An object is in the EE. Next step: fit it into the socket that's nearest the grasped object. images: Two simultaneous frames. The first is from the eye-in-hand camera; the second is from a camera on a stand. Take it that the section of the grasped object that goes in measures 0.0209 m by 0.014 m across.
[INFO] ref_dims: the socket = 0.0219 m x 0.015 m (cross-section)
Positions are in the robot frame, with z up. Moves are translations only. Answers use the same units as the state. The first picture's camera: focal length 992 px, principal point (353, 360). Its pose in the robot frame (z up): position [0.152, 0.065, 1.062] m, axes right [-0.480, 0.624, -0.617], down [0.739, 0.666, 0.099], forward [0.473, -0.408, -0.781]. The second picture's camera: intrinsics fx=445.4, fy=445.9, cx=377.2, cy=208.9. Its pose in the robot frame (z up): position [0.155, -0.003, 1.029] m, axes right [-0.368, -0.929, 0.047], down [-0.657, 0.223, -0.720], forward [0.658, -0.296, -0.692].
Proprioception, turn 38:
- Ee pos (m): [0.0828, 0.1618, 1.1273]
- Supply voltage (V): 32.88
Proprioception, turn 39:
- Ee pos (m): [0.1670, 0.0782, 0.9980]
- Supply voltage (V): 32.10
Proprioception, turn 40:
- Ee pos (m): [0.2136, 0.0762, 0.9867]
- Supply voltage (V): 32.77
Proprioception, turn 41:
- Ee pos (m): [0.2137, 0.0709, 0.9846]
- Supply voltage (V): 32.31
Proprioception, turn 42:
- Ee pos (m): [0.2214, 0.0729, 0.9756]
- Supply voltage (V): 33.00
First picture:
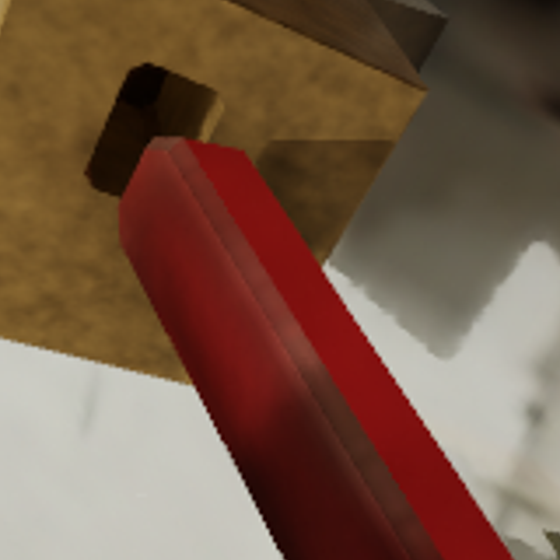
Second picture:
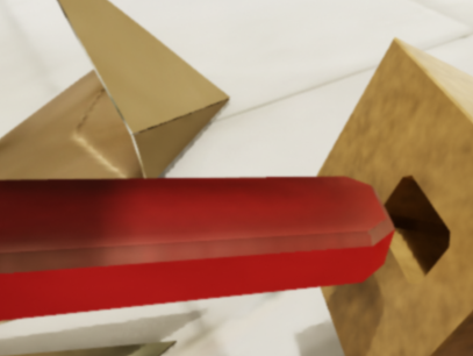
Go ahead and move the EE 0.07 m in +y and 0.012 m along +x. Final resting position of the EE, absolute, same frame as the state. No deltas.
[0.2334, 0.1429, 0.9756]

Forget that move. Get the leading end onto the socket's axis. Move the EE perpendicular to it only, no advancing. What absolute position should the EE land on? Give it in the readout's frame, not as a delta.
[0.2195, 0.0717, 0.9777]

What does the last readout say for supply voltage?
33.00 V
